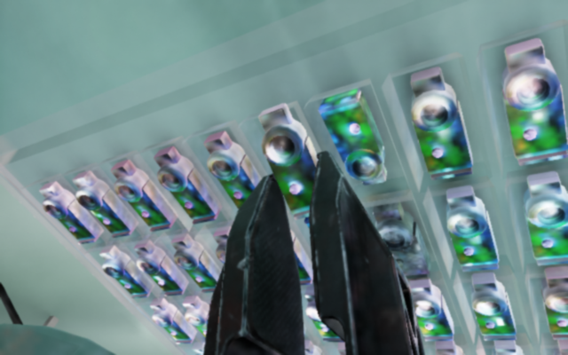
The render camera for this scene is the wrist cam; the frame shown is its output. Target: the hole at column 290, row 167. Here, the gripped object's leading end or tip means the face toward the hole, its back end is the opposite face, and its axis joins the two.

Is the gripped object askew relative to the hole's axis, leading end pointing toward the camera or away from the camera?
away
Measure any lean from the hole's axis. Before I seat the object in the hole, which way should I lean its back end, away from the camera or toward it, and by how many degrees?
Away from the camera, by 15.2 degrees.
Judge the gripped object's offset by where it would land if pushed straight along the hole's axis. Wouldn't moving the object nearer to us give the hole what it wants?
No
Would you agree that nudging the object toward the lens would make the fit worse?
Yes
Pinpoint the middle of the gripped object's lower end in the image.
(295, 156)
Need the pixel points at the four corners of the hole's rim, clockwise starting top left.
(234, 124), (293, 107), (342, 206), (288, 215)
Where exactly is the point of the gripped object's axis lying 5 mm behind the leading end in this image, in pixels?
(293, 163)
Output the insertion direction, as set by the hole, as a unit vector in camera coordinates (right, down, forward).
[0.25, -0.62, 0.74]
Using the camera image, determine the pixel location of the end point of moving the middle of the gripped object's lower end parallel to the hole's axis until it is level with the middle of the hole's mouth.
(302, 139)
